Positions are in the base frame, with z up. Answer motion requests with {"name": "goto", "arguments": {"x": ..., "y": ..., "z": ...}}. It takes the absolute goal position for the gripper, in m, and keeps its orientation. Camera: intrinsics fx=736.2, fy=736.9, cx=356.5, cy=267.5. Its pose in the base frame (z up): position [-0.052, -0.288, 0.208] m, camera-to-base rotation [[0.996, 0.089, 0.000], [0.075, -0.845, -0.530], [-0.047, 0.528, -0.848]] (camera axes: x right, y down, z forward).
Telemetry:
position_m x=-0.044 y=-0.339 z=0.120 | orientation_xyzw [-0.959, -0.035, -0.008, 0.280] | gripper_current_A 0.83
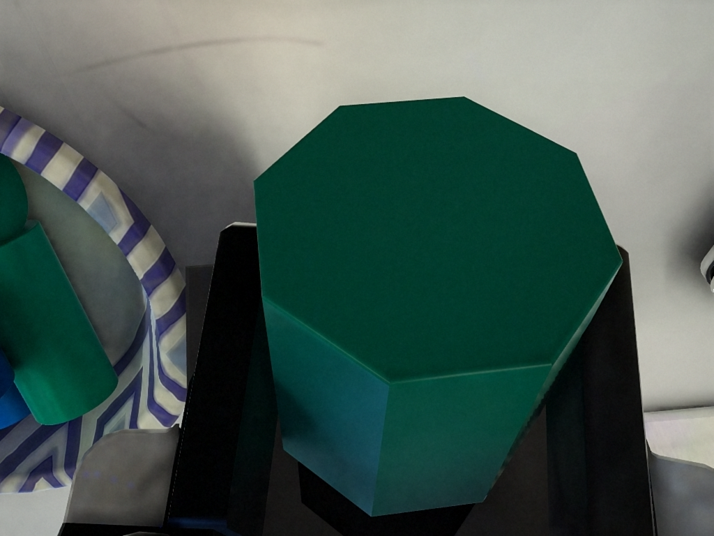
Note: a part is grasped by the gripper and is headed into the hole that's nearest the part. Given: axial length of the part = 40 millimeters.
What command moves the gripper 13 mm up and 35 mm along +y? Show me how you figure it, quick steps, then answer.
Now at x=-0.044 y=-0.339 z=0.120
Move by x=0.000 y=0.035 z=0.013
x: -0.044 + 0.000 = -0.044
y: -0.339 + 0.035 = -0.304
z: 0.120 + 0.013 = 0.133
So: {"name": "goto", "arguments": {"x": -0.044, "y": -0.304, "z": 0.133}}
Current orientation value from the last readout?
[-0.959, -0.035, -0.008, 0.280]
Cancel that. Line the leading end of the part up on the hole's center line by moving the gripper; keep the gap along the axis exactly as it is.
{"name": "goto", "arguments": {"x": -0.042, "y": -0.336, "z": 0.113}}
